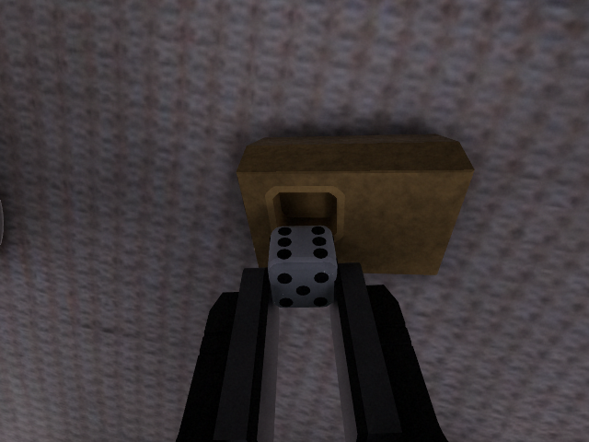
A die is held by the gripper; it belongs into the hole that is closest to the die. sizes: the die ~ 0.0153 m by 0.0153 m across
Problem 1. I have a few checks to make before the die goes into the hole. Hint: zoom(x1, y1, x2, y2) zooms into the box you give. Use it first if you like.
zoom(210, 140, 390, 320)
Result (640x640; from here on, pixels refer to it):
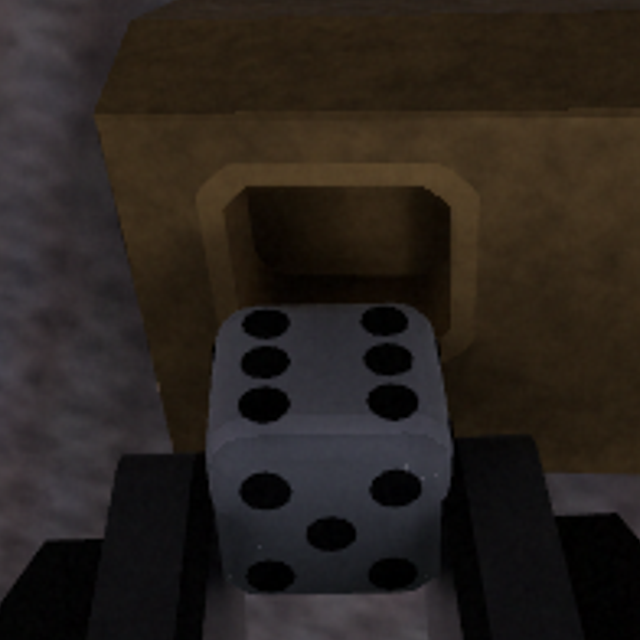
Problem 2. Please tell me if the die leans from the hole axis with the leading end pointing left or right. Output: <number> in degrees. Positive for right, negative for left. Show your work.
Leading end at [325, 372]
10 mm back along its center line: [328, 472]
If it were straight, that would be at [313, 482]
The difference has a component of 14.4 px right
At about 15.15 px/mm, that's 14.4 / 15.15 = 1.0 mm
Its back end leans asin(1.0 / 10) = 6° that way, so its leading end points left
Answer: -6
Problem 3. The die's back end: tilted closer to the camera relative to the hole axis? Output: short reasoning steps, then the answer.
Leading end at [325, 372]
10 mm back along its center line: [328, 472]
If it were straight, that would be at [313, 482]
The difference has a component of 10.7 px closer to the camera
At about 9.32 px/mm, that's 10.7 / 9.32 = 1.1 mm
Its back end leans asin(1.1 / 10) = 6° that way, so its leading end points farther from the camera
Answer: Yes
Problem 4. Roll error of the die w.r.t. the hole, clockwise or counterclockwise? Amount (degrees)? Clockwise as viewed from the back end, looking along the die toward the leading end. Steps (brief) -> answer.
Across its leading end, its midline runs from [224, 374] to [425, 369]
Matched to the hole, that would run from [225, 378] to [425, 366]
So it's rolled about 3° clockwise
Answer: 3 degrees clockwise
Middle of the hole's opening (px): [340, 271]
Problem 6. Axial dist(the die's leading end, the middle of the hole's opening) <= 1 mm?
No
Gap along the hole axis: 10.8 mm
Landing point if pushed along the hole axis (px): [335, 272]
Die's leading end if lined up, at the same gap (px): [330, 371]
